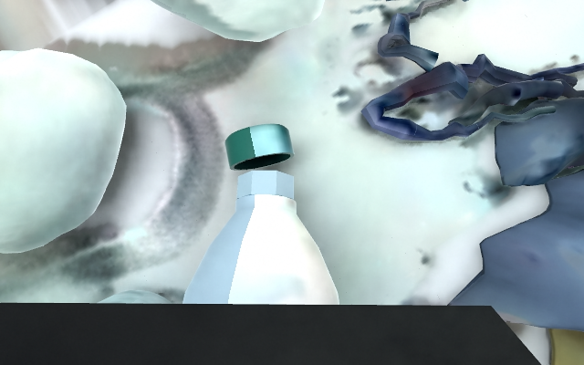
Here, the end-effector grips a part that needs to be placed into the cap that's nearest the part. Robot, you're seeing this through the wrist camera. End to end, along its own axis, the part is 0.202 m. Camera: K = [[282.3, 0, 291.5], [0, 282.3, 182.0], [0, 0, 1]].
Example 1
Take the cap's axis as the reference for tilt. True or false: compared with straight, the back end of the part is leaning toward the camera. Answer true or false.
true
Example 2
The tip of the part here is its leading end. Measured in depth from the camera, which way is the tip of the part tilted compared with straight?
Away from the camera
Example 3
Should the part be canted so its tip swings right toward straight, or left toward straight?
Left
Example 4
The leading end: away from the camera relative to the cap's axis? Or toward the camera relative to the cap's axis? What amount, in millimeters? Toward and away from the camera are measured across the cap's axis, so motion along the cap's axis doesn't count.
Can't tell exactly from this view: probably between 11.0 mm toward and 2.0 mm away. I'd look again from closer, or from another side.
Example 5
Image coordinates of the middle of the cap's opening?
x=262, y=162
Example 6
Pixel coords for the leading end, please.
x=266, y=180
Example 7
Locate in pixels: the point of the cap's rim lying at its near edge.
x=261, y=156
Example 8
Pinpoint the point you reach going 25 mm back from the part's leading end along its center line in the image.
x=265, y=230
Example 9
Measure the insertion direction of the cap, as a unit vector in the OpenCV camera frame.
[-0.22, -0.97, 0.09]
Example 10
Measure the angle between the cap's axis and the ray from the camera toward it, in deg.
80°
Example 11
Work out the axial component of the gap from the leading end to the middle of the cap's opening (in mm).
10.3 mm
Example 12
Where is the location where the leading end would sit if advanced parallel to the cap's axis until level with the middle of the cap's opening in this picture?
x=262, y=160
